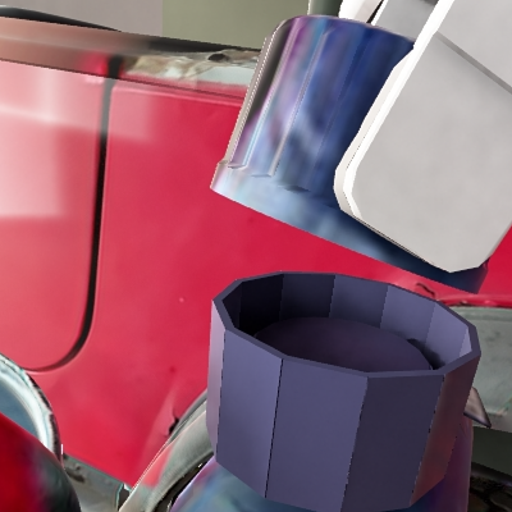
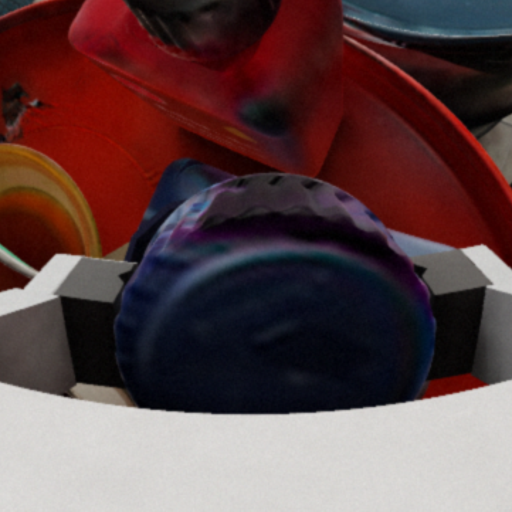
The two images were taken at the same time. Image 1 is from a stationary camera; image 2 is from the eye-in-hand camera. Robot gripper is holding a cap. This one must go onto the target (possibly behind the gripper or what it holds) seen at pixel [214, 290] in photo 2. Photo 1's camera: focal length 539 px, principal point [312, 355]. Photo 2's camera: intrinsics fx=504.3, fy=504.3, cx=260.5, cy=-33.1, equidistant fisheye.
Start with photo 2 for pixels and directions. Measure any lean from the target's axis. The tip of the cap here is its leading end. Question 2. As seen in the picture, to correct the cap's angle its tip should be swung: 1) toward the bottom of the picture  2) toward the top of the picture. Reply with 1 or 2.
1
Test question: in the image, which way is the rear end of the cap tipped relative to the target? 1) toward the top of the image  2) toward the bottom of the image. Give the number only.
2
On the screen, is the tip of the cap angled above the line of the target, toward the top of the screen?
Yes
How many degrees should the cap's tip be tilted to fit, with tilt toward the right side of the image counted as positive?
9°
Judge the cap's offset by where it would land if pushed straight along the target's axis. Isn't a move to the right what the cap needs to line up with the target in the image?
No
